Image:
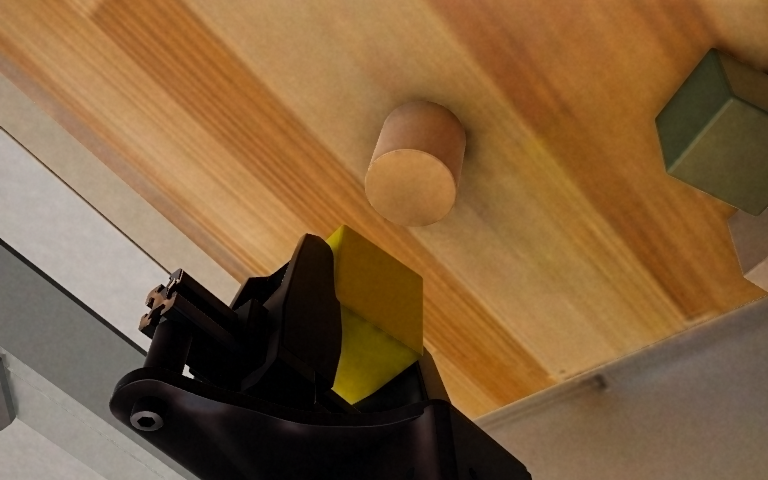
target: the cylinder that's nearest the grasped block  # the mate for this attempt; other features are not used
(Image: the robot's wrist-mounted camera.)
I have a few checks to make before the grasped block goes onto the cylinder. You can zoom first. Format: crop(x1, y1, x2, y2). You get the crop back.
crop(200, 100, 580, 480)
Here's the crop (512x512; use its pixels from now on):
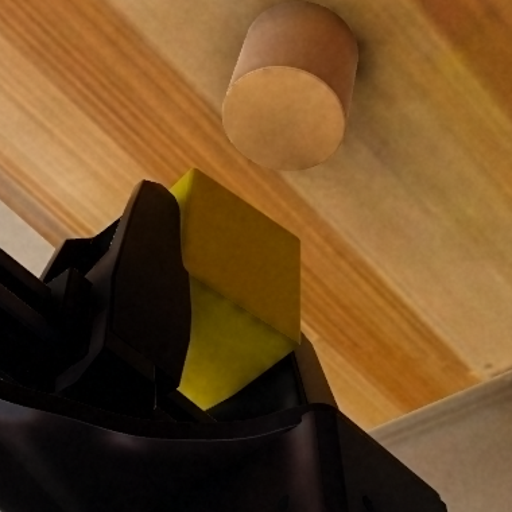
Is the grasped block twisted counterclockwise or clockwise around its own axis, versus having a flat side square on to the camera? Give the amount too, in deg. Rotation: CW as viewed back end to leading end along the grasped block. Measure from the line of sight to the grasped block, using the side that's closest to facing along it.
clockwise, 33.7 degrees
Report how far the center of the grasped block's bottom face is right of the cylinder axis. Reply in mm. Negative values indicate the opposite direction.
-9.1
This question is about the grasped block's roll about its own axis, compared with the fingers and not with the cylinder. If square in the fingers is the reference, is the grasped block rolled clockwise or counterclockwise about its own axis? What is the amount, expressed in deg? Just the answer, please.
counterclockwise, 10.2 degrees
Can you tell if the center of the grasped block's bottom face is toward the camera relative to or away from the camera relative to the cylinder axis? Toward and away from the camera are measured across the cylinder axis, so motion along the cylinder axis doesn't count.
away
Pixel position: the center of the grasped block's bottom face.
(202, 243)
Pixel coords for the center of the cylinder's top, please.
(283, 121)
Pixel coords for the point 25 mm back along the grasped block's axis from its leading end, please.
(192, 335)
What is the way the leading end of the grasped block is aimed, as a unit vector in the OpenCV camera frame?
[0.04, -0.62, 0.78]
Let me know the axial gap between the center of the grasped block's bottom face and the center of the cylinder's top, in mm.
35.2 mm
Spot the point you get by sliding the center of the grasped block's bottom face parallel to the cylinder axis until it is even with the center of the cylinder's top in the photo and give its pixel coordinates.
(235, 141)
